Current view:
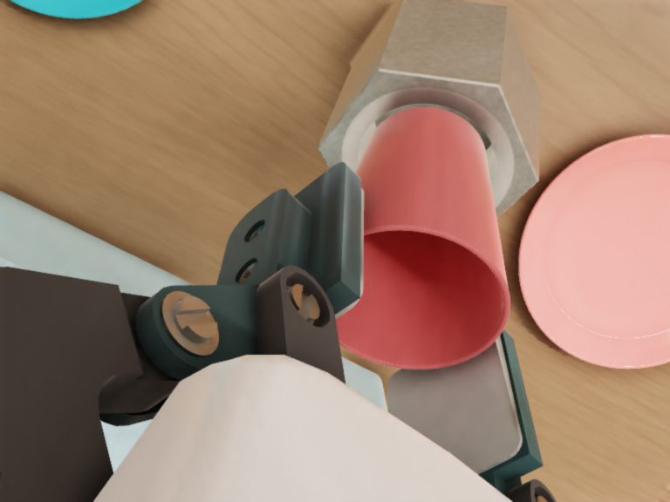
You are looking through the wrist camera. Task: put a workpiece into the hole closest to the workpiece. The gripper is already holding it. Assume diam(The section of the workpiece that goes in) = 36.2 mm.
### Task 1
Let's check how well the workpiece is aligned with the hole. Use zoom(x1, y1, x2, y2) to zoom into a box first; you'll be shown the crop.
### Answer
zoom(260, 0, 620, 360)
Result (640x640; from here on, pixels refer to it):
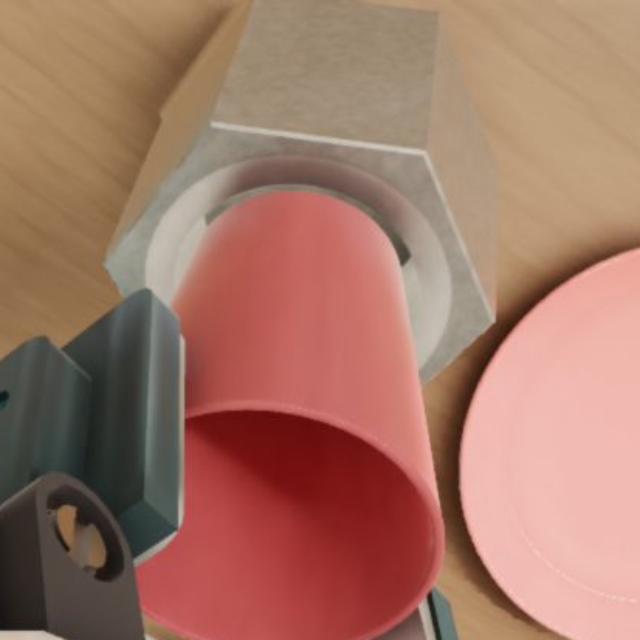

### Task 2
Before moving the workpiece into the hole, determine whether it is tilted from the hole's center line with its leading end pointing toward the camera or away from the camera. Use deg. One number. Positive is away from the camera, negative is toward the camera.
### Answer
0

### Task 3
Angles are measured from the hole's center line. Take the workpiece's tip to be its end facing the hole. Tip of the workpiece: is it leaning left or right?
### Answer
Left.

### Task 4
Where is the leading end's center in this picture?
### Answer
(294, 282)

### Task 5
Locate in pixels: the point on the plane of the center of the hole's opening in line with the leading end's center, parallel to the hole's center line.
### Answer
(300, 254)

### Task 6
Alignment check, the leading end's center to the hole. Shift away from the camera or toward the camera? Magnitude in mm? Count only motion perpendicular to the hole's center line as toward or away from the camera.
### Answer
away, 7.0 mm

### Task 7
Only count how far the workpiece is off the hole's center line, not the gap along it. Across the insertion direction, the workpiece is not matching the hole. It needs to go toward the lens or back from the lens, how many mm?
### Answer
Back from the lens, 7.0 mm.

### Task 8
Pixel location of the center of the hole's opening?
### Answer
(294, 293)
